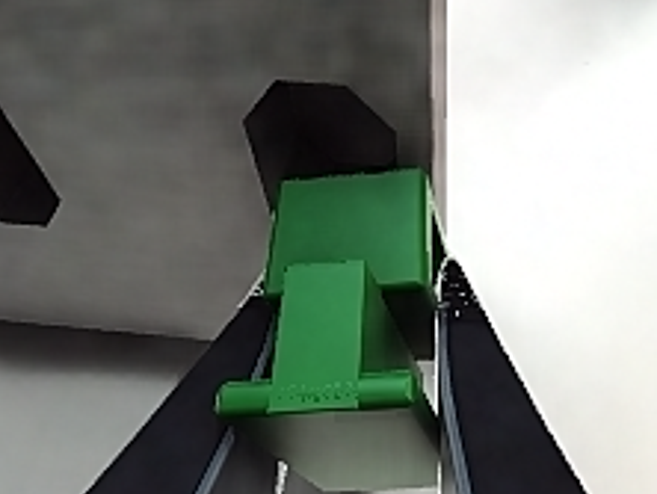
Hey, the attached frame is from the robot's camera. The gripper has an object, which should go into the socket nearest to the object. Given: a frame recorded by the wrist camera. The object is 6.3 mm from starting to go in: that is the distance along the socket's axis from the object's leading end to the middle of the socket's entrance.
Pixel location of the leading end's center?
(370,216)
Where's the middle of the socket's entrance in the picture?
(328,178)
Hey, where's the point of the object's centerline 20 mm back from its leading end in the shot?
(364,345)
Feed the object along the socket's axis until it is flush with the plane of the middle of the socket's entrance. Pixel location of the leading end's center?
(376,183)
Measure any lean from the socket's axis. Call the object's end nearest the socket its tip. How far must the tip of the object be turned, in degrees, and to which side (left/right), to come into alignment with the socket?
7 degrees, right
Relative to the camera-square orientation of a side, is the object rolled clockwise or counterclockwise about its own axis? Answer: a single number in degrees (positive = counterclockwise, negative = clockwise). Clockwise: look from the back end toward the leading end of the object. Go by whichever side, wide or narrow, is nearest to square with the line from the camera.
+13
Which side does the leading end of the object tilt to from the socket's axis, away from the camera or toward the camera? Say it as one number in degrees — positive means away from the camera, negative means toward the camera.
-4
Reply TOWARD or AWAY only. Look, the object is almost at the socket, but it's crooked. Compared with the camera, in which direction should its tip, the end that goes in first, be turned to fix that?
AWAY
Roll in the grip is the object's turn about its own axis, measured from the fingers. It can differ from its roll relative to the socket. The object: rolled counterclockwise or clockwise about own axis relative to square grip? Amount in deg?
counterclockwise, 8 degrees
